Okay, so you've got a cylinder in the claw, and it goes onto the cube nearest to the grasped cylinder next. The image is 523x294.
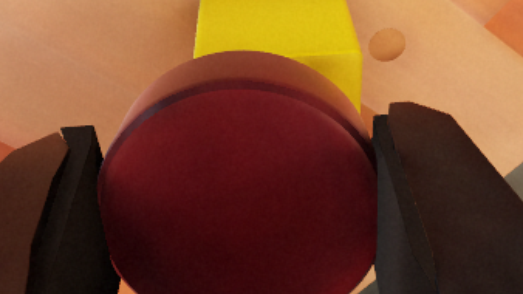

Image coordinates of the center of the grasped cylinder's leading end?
[243, 171]

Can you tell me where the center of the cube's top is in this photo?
[280, 127]

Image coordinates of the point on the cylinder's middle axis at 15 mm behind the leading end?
[241, 218]

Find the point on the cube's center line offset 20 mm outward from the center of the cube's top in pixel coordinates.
[287, 199]

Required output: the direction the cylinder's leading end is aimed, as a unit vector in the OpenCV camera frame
[0.01, -0.43, 0.90]

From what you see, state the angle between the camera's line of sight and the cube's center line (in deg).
36.1°

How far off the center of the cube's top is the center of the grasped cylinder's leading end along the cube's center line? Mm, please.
14.9 mm

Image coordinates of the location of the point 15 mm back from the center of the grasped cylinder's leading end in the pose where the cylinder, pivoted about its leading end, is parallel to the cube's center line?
[244, 237]

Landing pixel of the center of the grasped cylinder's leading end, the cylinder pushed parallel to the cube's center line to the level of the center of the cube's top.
[243, 119]

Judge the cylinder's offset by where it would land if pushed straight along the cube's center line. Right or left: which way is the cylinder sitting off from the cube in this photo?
left

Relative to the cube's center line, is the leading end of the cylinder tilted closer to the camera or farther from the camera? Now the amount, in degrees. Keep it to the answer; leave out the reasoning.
farther, 13.4°

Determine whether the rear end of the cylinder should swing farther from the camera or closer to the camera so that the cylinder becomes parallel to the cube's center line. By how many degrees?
farther, 13.4°

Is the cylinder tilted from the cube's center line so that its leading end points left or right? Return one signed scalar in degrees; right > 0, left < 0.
0.8

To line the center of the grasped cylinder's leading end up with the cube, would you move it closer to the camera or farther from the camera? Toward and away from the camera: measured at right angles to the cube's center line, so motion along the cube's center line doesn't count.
farther

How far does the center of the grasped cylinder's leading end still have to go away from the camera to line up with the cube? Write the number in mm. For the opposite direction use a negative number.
2.1
